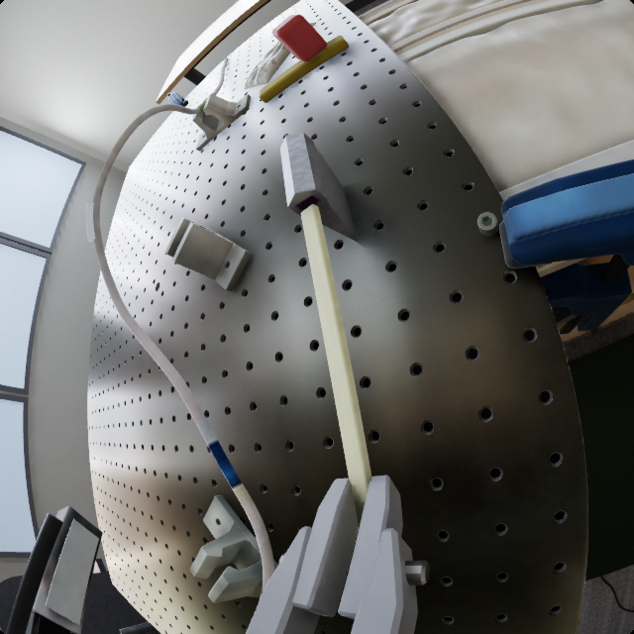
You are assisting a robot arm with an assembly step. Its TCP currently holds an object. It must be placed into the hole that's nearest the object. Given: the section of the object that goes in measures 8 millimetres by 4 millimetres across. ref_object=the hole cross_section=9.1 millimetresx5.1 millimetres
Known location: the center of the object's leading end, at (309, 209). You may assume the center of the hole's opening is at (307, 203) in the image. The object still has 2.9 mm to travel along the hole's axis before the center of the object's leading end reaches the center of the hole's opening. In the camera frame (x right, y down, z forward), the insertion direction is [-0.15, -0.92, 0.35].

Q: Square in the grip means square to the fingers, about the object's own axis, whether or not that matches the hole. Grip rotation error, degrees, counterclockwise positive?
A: +14°
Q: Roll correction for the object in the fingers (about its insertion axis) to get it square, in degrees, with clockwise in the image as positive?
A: 14°
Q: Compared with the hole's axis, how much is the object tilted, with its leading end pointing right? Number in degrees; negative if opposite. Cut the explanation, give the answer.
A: -1
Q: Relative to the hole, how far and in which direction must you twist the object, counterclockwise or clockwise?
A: Twist it 9° clockwise.
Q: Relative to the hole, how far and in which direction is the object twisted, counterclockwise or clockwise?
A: It's twisted 9° counterclockwise.
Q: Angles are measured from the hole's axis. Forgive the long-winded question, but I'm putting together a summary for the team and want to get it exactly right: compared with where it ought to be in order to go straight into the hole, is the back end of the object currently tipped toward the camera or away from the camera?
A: Away
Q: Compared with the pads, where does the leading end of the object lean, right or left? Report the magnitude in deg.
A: 0 degrees
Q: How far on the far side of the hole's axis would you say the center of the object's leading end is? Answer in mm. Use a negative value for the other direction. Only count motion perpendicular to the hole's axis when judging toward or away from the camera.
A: +1
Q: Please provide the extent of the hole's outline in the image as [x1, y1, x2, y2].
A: [295, 195, 319, 211]
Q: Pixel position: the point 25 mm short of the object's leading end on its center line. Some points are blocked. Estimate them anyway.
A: (319, 260)
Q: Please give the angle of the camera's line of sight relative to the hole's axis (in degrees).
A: 48
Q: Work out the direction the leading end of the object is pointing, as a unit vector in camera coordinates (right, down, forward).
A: [-0.17, -0.95, 0.27]
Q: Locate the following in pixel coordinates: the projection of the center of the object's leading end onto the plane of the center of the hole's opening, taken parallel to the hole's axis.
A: (308, 204)
